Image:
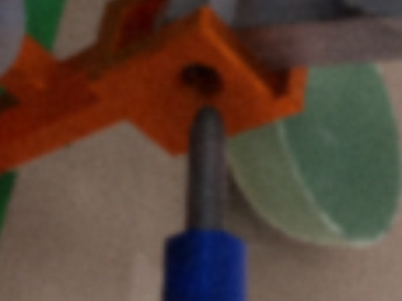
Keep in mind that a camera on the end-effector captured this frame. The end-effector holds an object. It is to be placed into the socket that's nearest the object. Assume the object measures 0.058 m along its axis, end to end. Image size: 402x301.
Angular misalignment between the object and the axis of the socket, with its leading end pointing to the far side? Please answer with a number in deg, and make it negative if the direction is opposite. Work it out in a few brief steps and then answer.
Leading end at (208, 111)
30 mm back along its center line: (203, 281)
If it were straight, that would be at (176, 278)
The difference has a component of 0.0 px to the near side
At about 2.76 px/mm, that's 0.0 / 2.76 = 0.0 mm
Its back end leans asin(0.0 / 30) = 0° that way
So: 0
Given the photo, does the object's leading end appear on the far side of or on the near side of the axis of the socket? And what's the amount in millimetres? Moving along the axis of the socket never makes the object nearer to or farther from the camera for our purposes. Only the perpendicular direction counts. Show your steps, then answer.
Leading end at (208, 111), socket at (199, 81)
Gap along the axis ≈ 2.3 mm
Pushed straight in, it lands at (210, 99)
Its miss has a component of 15.9 px to the far side
Scale that way ≈ 3.94 px/mm
Offset = 15.9 / 3.94 = 4.0 mm
So: 4.0 mm to the far side
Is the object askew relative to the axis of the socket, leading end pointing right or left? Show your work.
Leading end at (208, 111)
30 mm back along its center line: (203, 281)
If it were straight, that would be at (176, 278)
The difference has a component of 27.2 px right
At about 6.82 px/mm, that's 27.2 / 6.82 = 4.0 mm
Its back end leans asin(4.0 / 30) = 8° that way, so its leading end points left
So: Left
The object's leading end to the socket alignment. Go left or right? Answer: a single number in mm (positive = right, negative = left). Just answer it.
-2.2
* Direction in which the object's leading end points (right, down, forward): [0.02, -0.92, 0.38]
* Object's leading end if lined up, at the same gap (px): (197, 92)
